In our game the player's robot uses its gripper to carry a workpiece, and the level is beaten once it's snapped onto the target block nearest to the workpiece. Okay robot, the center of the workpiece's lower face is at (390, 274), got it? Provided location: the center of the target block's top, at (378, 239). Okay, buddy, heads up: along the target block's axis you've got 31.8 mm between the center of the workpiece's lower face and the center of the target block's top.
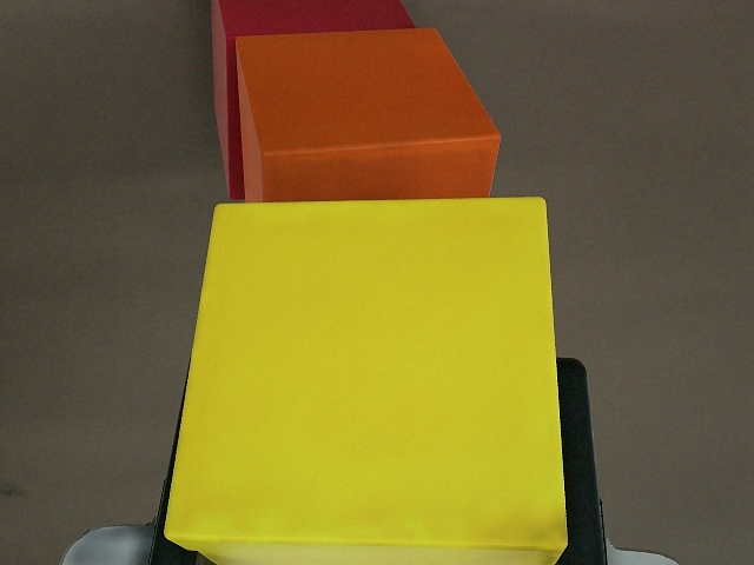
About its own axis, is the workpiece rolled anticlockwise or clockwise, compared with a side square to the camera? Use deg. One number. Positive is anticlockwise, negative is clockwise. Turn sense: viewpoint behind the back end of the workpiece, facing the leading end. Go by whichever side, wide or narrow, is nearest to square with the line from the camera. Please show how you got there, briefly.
Across its leading end, its midline runs from (252, 276) to (533, 273)
Square to the camera, that would run from (249, 269) to (532, 280)
So it's rolled about 6° anticlockwise
So: +6
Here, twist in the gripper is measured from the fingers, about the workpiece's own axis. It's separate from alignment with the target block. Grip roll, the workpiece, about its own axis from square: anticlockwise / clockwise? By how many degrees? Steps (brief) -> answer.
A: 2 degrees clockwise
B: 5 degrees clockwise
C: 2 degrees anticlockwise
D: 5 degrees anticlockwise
Across its leading end, its midline runs from (252, 276) to (533, 273)
Square in the fingers, that would run from (250, 270) to (532, 279)
So it's rolled about 5° anticlockwise
So: D
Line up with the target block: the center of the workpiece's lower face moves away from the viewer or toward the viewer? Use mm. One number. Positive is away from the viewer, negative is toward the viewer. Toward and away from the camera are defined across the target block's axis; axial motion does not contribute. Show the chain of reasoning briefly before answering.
Leading end at (390, 274), target block at (378, 239)
Gap along the axis ≈ 31.8 mm
Pushed straight on, it lands at (353, 168)
Its miss has a component of 75.3 px toward the viewer
Scale that way ≈ 3.67 px/mm
Offset = 75.3 / 3.67 = 20.5 mm
So: +20.5
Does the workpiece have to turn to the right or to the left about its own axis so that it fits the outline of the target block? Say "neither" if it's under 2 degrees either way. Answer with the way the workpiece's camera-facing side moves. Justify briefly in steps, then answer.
Across its leading end, its midline runs from (252, 276) to (533, 273)
Matched to the target block, that would run from (248, 263) to (529, 285)
So it's rolled about 11° to the left
So: Right
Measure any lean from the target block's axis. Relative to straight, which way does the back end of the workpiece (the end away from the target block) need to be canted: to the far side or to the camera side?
Camera side
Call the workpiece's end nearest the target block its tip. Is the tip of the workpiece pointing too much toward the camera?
Yes
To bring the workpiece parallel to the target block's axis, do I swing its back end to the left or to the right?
Right
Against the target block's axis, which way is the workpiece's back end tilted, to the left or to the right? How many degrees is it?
19 degrees left
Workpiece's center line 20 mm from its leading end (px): (386, 384)
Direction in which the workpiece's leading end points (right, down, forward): [0.04, -0.89, 0.45]
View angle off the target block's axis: 43 degrees
